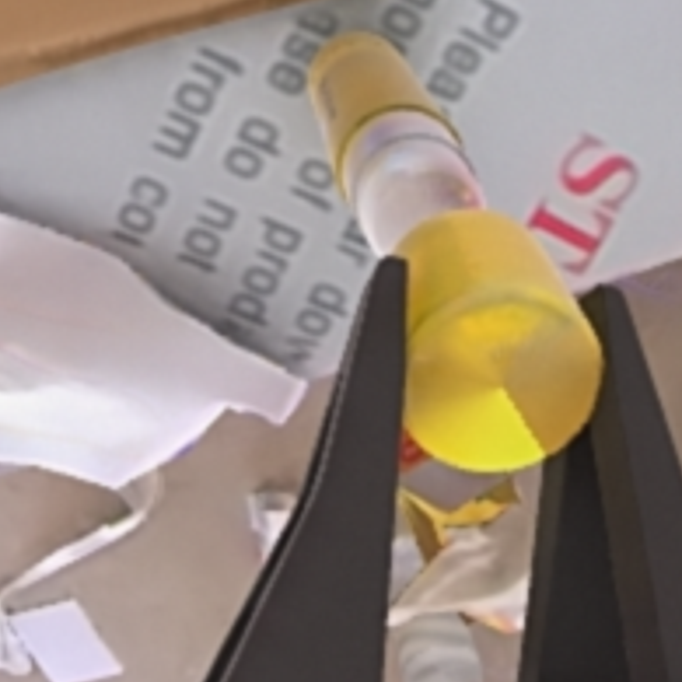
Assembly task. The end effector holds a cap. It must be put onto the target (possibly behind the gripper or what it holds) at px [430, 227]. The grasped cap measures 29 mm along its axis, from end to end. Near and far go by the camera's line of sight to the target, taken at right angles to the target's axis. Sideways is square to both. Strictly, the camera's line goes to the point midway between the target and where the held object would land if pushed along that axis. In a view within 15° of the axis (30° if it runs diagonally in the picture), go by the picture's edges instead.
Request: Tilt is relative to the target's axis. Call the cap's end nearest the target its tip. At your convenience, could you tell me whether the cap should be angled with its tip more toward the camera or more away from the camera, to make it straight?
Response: Toward

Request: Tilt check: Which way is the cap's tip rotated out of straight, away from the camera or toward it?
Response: The tip is rotated 4° away from the camera.

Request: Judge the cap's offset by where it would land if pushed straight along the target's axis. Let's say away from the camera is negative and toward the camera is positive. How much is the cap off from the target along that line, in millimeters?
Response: -4 mm

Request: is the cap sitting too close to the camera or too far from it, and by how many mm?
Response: too far from the camera, 4 mm
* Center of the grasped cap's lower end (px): [466, 291]
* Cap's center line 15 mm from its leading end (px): [483, 336]
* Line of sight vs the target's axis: 25°
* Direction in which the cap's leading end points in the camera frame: [-0.15, -0.32, 0.94]
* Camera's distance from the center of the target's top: 16.1 cm
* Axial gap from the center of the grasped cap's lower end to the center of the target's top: 18 mm
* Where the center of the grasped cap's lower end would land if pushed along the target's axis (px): [442, 244]
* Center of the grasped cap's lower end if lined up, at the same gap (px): [453, 272]
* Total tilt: 5°
